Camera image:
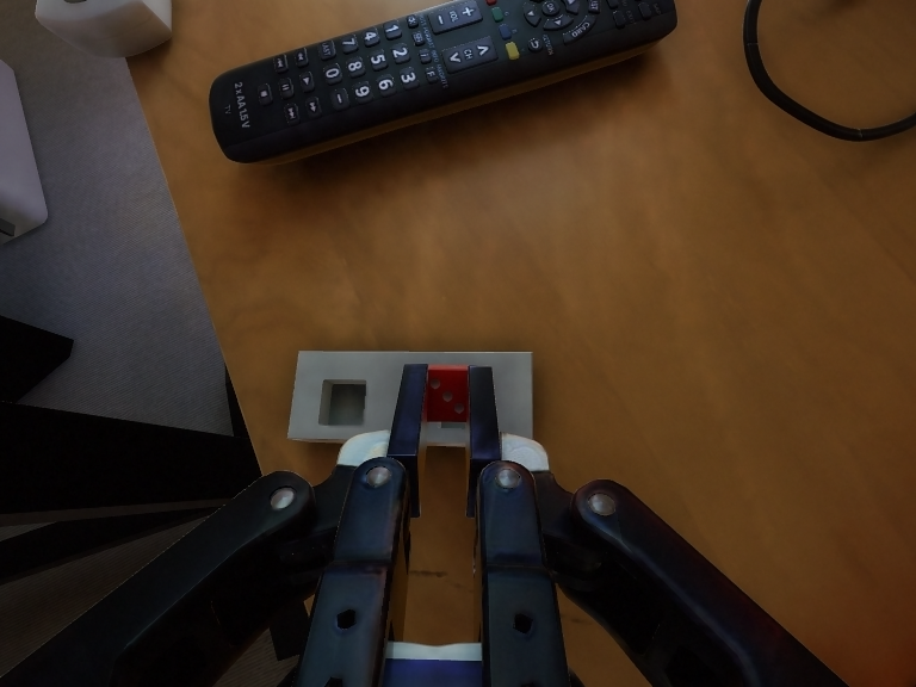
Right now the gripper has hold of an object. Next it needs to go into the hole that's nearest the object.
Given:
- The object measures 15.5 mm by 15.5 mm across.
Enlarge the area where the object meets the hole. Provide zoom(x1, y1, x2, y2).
zoom(390, 330, 510, 450)
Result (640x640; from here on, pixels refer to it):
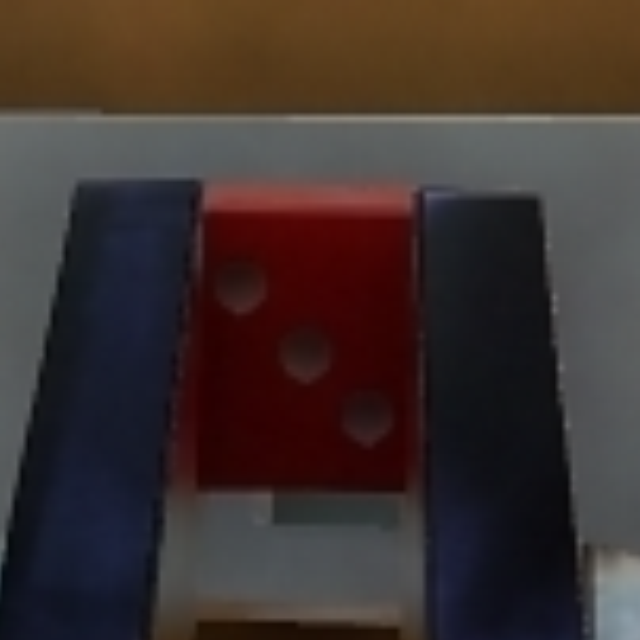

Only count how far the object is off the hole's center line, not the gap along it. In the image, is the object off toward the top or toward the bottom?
Top

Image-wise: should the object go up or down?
Down

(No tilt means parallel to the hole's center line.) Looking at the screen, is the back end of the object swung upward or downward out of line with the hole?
downward

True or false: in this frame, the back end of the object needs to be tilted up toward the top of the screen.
True

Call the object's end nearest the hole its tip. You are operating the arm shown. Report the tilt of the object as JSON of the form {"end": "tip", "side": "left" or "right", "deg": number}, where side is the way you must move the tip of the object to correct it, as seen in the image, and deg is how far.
{"end": "tip", "side": "right", "deg": 6}

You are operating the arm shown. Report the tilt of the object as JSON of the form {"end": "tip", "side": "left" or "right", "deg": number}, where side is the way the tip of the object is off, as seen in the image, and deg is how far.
{"end": "tip", "side": "left", "deg": 6}

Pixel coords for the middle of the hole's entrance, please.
(380, 397)

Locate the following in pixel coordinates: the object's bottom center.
(311, 315)

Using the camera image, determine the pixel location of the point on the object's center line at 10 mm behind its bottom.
(306, 336)

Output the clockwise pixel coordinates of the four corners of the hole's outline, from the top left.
(261, 270), (509, 273), (505, 531), (249, 524)

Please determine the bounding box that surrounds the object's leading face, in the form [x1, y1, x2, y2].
[181, 184, 441, 446]

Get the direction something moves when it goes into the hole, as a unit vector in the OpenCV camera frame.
[0.12, 0.27, 0.96]

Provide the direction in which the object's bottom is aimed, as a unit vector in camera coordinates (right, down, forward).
[0.01, -0.02, 1.00]

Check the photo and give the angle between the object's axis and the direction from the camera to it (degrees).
7

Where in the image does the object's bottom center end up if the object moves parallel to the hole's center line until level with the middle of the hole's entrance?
(352, 367)

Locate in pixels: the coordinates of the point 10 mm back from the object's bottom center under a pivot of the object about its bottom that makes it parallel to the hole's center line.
(286, 284)

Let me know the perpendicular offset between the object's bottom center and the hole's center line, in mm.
2.8
